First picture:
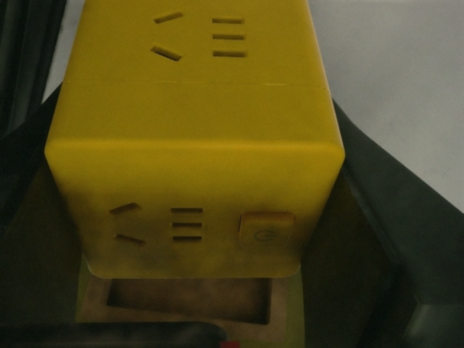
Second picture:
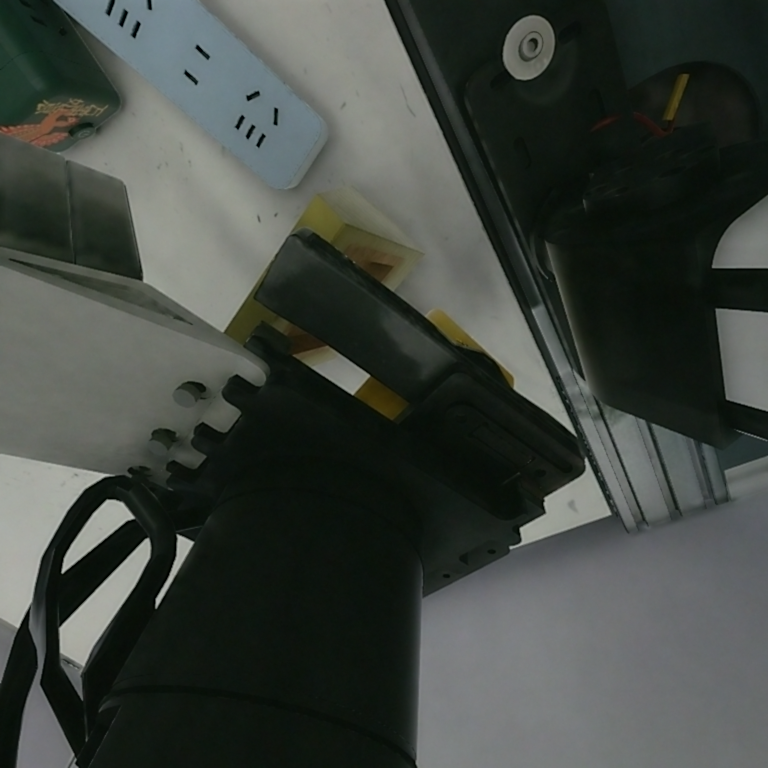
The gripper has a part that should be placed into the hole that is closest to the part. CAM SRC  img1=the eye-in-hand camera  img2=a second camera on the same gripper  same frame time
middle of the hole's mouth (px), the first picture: x=196, y=237
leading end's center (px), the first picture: x=196, y=197
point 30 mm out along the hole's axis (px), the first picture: x=197, y=204
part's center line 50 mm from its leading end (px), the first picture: x=198, y=80
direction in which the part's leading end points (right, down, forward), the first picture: [-0.07, 0.61, 0.79]
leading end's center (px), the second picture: x=384, y=360
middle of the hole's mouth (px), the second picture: x=335, y=310
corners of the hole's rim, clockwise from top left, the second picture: x=347, y=256, x=394, y=266, x=328, y=345, x=266, y=362
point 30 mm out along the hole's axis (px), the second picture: x=376, y=352
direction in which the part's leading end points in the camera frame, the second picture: [-0.74, -0.67, -0.03]
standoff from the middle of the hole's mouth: 36 mm
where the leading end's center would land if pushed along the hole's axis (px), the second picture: x=335, y=310
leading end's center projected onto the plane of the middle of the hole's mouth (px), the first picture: x=196, y=238

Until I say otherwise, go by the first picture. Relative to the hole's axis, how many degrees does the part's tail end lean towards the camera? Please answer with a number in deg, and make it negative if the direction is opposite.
-7.8

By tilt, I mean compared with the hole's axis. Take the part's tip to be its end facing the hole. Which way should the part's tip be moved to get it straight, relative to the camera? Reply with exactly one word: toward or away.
away

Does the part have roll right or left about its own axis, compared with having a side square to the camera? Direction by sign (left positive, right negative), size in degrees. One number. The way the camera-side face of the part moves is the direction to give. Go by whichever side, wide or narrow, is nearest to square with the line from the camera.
-0.4

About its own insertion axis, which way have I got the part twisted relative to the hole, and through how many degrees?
Counterclockwise, through 7.5 degrees.

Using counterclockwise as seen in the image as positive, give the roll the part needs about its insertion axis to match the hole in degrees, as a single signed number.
-7.5

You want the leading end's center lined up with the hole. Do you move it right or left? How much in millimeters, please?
0 mm

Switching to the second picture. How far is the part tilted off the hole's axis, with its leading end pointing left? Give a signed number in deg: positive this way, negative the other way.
3.7

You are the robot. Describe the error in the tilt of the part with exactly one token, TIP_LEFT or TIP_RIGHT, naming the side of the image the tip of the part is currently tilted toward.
TIP_LEFT
